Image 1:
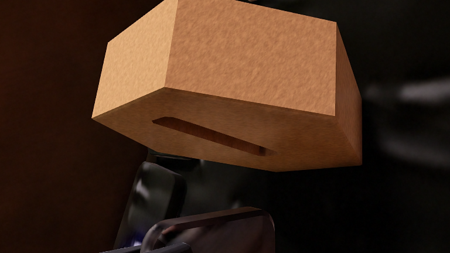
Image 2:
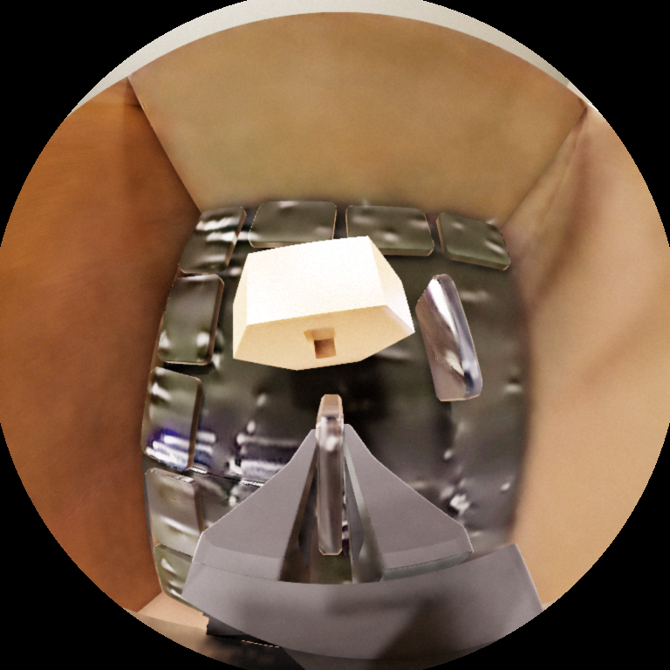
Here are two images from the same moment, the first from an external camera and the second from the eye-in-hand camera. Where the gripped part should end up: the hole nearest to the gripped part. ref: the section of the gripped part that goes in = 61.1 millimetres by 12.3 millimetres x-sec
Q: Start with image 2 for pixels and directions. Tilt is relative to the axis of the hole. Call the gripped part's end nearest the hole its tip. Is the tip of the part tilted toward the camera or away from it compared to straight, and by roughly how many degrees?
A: Toward the camera, 14.4°
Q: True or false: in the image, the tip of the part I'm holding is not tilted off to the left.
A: True
